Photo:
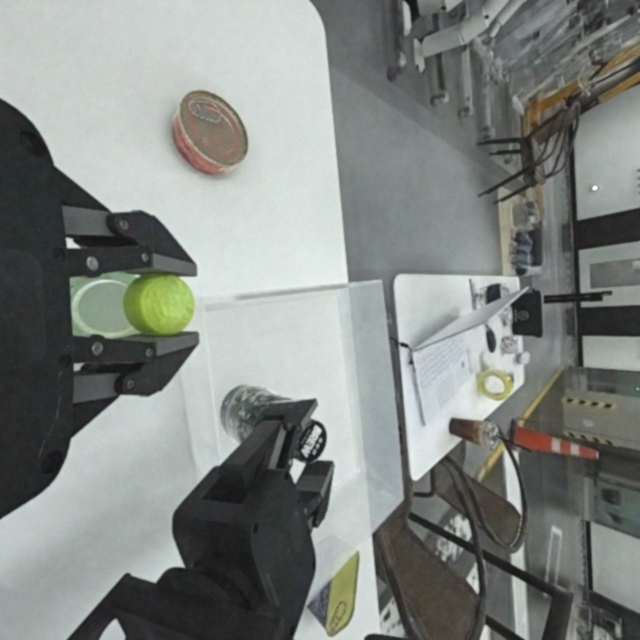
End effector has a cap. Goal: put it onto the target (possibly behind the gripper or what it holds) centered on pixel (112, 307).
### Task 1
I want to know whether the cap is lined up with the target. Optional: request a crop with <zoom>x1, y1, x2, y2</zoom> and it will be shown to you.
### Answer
<zoom>50, 210, 240, 400</zoom>
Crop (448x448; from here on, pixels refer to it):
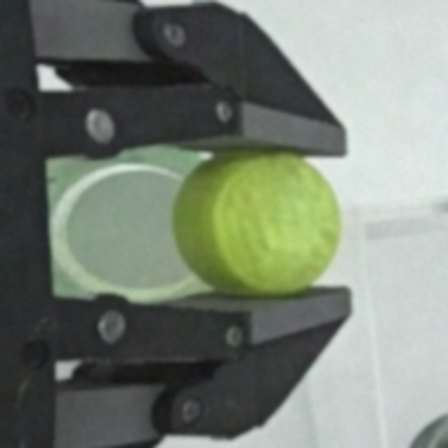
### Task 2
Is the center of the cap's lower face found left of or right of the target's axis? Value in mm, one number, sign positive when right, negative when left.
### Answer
15
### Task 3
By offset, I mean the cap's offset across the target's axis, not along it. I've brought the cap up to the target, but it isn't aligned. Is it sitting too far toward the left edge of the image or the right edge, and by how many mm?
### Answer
The right edge, 15 mm
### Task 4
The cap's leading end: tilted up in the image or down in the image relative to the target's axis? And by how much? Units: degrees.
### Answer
1° up
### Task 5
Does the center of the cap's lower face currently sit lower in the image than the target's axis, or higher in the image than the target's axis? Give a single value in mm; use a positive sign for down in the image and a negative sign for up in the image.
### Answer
-1
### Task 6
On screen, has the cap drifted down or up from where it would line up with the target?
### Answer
Up
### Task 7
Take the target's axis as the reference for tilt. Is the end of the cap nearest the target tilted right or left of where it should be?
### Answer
left
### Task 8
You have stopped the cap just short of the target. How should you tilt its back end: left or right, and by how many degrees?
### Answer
Left, 21°
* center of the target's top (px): x=146, y=229
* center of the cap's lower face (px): x=248, y=223
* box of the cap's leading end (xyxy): [170, 149, 312, 296]
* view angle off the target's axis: 7°
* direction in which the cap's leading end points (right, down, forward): [-0.89, -0.01, 0.45]
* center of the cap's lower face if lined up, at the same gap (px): x=159, y=224
